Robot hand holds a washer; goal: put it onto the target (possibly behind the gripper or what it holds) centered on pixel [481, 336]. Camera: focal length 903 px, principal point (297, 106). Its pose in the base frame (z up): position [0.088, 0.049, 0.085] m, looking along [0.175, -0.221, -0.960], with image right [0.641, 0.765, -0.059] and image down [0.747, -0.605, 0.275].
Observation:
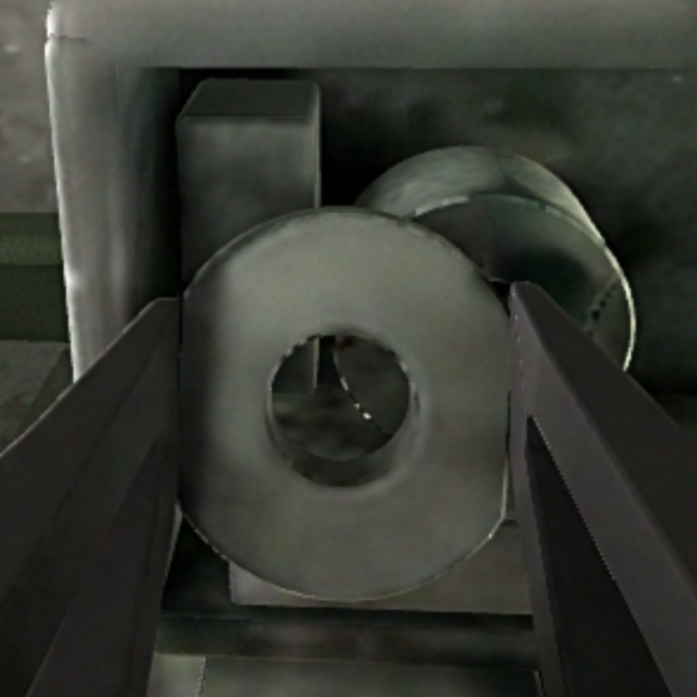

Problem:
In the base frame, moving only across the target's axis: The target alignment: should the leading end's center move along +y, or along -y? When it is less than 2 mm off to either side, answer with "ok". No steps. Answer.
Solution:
+y
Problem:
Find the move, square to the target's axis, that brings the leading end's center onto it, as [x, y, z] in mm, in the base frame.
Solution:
[9.9, 16.0, 0.0]
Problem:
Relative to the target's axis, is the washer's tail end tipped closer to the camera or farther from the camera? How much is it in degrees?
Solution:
Closer, 15.4°
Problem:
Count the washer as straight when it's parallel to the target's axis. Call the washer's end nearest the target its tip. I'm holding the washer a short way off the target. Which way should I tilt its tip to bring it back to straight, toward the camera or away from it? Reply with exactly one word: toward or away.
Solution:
toward
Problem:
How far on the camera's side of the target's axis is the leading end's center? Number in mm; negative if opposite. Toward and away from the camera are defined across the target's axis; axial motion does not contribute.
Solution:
0
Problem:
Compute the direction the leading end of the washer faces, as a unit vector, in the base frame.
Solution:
[0.21, -0.17, -0.96]
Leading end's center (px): (340, 389)
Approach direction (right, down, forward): [0.06, -0.28, 0.96]
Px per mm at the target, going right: 7.6
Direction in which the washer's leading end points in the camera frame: [0.06, -0.01, 1.00]
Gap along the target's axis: 9 mm
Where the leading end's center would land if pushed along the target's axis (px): (341, 350)
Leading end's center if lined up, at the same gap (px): (491, 375)
